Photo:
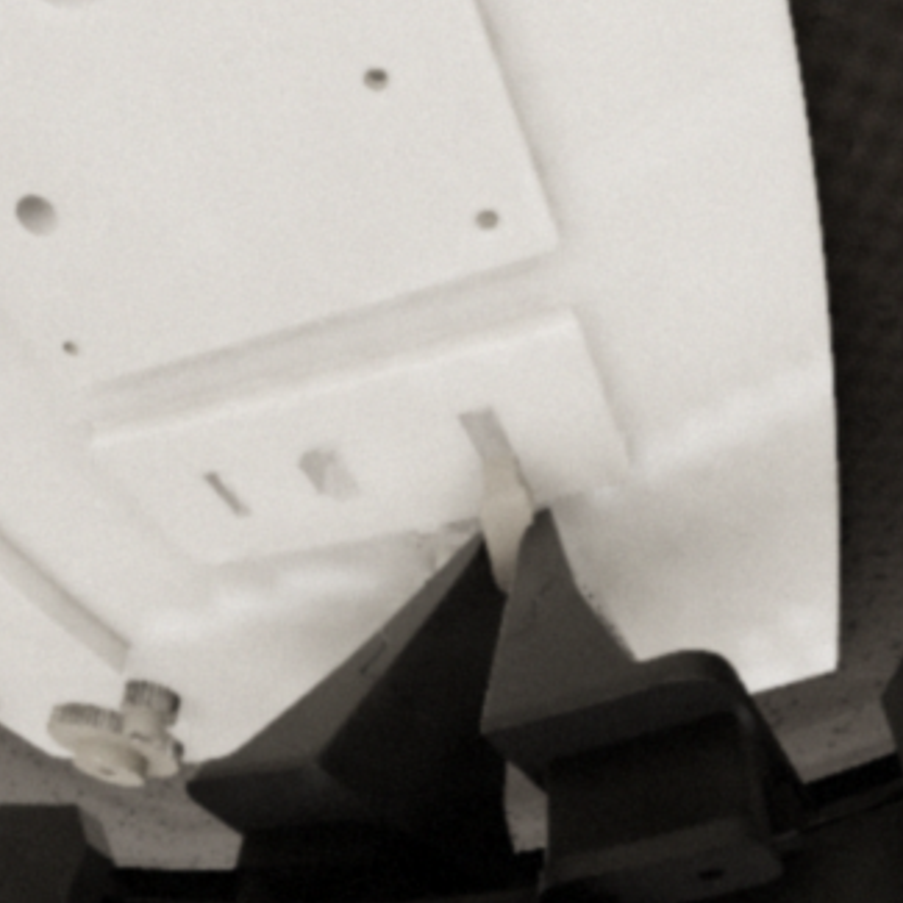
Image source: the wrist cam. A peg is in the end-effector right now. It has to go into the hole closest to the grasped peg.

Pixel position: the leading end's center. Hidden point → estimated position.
(508, 478)
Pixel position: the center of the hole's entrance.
(489, 441)
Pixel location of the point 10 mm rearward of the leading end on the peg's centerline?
(515, 519)
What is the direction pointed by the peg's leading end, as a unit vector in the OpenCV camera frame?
[-0.13, -0.66, 0.74]
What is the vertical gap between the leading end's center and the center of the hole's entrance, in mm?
4.1
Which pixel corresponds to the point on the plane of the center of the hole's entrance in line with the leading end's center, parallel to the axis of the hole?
(508, 464)
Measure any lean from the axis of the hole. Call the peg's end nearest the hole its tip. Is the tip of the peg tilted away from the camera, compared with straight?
No
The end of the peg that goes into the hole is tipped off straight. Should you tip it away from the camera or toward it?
away
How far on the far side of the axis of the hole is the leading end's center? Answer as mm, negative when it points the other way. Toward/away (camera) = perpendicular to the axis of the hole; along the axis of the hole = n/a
+7.5
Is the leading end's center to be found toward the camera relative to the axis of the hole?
no
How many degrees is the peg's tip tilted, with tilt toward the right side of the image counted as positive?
-5°
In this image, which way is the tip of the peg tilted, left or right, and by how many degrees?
Left, 5 degrees
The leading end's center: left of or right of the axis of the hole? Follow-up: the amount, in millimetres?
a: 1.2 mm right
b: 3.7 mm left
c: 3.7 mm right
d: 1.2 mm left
c
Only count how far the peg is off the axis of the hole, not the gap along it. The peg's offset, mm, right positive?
3.7 mm
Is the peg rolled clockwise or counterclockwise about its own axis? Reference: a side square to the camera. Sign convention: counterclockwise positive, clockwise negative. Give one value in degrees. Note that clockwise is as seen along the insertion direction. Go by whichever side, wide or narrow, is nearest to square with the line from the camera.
+11
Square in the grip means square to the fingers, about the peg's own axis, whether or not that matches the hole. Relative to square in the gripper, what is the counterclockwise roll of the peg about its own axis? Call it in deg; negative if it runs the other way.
-12
